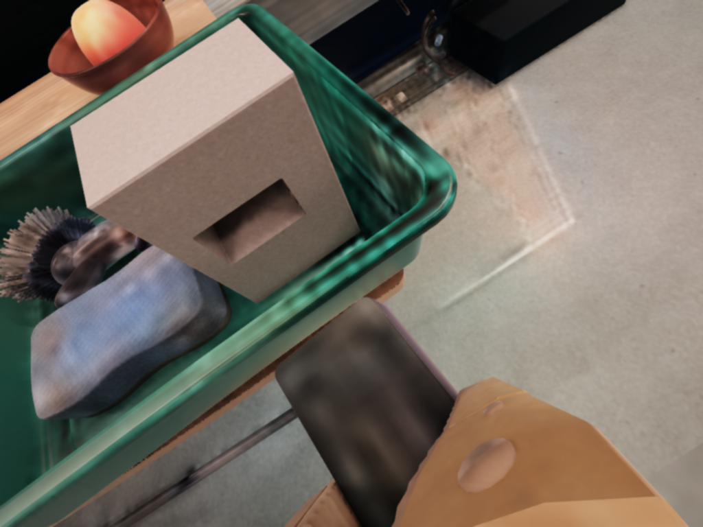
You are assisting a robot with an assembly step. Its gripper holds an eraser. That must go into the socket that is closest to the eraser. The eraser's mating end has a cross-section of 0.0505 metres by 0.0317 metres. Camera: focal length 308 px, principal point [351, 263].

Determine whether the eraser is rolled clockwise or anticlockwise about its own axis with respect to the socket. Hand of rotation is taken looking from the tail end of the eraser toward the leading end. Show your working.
Across its leading end, its midline runs from [290, 365] to [373, 297]
Matched to the socket, that would run from [286, 365] to [374, 298]
So it's rolled about 9° anticlockwise
Final answer: Anticlockwise
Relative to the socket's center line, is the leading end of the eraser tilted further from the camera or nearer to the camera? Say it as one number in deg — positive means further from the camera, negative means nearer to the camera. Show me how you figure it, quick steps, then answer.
If it were straight, the eraser would be seen about 71° from end-on
It's seen about 78° from end-on
Its tail end leans 78 - 71 = 7° further from the camera, so its leading end points nearer to the camera
Final answer: -7
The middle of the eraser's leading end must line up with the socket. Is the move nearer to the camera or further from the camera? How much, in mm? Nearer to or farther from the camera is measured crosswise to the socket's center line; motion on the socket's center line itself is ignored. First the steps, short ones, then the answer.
Leading end at [331, 331], socket at [254, 225]
Gap along the axis ≈ 69.3 mm
Pushed straight in, it lands at [267, 227]
Its miss has a component of 7.9 px further from the camera
Scale that way ≈ 1.3 px/mm
Offset = 7.9 / 1.3 = 6.1 mm
Final answer: Nearer, 6.1 mm
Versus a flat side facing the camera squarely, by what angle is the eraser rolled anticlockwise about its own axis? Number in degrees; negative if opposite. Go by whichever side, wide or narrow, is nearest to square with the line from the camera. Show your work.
Across its leading end, its midline runs from [290, 365] to [373, 297]
Square to the camera, that would run from [284, 365] to [375, 300]
So it's rolled about 17° anticlockwise
Final answer: 17
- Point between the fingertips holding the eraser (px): [416, 452]
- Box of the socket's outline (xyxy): [191, 177, 306, 265]
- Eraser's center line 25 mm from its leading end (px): [365, 381]
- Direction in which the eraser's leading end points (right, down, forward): [-0.58, -0.74, 0.34]
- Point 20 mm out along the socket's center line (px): [270, 251]
